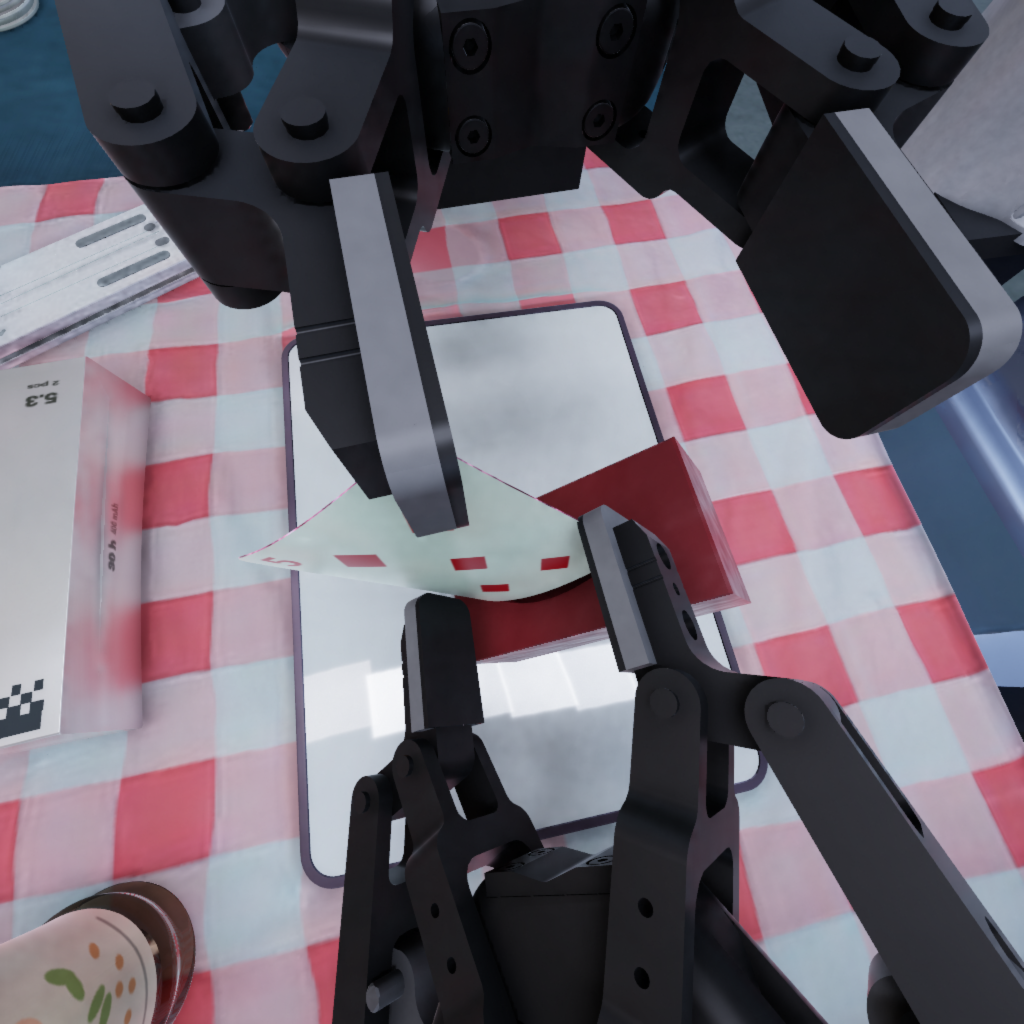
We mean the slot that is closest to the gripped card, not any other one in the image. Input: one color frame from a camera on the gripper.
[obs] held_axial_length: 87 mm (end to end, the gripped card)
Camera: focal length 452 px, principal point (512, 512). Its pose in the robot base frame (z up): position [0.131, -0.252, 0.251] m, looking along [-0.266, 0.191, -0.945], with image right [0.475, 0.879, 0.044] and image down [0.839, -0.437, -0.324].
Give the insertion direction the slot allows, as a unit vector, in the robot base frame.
[0.25, 0.54, -0.81]
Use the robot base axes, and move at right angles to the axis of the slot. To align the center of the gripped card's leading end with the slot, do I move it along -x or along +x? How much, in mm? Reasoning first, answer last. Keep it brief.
Move down in the image ≈ -0.4 mm, along [0.74, -0.64, -0.20]
Move farther from the camera ≈ 3.1 mm, along [-0.63, -0.55, -0.56]
x: -0.4 × 0.74 + 3.1 × -0.63 = -2.2 mm
Final answer: 2.2 mm -x
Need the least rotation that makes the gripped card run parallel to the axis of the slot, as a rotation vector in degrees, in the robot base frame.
[-1, 3, 1]
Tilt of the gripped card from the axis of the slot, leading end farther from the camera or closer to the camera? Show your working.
Leading end at (557, 582)
50 mm back along its center line: (450, 553)
If it were straight, that would be at (457, 559)
The difference has a component of 8.3 px farther from the camera
At about 3.11 px/mm, that's 8.3 / 3.11 = 2.7 mm
Its rear end leans asin(2.7 / 50) = 3° that way, so its leading end points closer to the camera
Final answer: Closer
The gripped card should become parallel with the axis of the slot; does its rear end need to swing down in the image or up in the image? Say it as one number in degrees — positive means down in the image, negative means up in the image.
1
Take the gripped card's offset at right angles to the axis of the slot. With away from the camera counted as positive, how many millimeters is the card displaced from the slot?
-3.1 mm
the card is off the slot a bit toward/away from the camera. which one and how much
toward, 3.1 mm
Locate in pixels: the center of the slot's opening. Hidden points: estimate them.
(559, 581)
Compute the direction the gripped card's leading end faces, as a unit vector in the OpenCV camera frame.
[0.59, 0.26, 0.76]
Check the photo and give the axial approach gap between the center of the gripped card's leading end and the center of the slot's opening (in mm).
6.8
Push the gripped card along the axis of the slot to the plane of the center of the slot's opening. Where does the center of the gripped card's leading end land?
(567, 584)
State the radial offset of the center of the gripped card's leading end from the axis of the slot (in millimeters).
3.1
